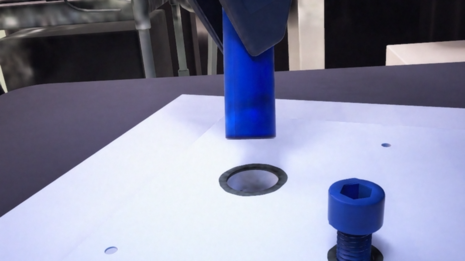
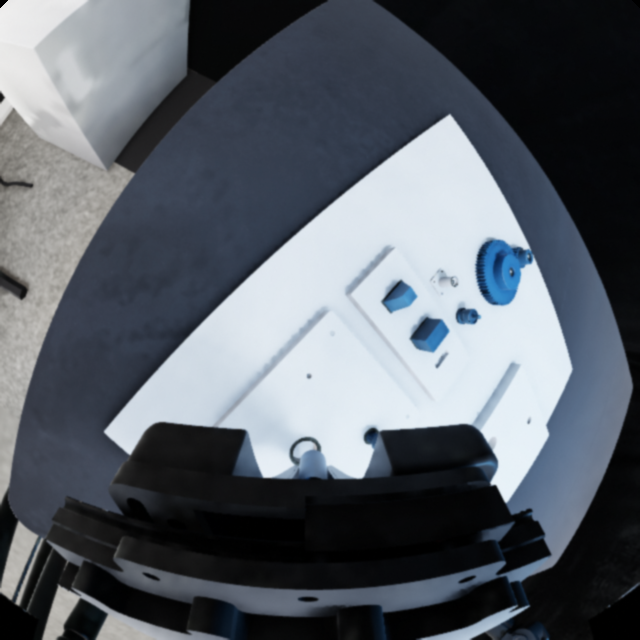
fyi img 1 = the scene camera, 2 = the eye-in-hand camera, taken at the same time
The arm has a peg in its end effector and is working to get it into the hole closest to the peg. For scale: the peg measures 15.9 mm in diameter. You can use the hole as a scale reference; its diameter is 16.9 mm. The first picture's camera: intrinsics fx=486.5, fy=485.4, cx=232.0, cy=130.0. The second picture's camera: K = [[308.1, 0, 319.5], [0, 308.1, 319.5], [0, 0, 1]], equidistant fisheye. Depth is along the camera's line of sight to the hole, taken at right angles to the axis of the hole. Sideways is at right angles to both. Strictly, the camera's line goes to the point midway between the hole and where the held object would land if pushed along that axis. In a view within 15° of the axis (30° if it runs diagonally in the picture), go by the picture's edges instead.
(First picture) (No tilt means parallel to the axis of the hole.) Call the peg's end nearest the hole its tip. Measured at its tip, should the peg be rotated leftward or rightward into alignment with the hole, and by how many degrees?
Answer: Rightward, 3°
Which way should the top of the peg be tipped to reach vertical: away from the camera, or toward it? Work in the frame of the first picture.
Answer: toward
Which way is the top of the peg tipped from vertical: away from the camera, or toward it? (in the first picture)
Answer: away
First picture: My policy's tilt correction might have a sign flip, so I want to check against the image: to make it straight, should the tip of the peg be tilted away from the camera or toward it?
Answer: The tip should be tilted away from the camera.
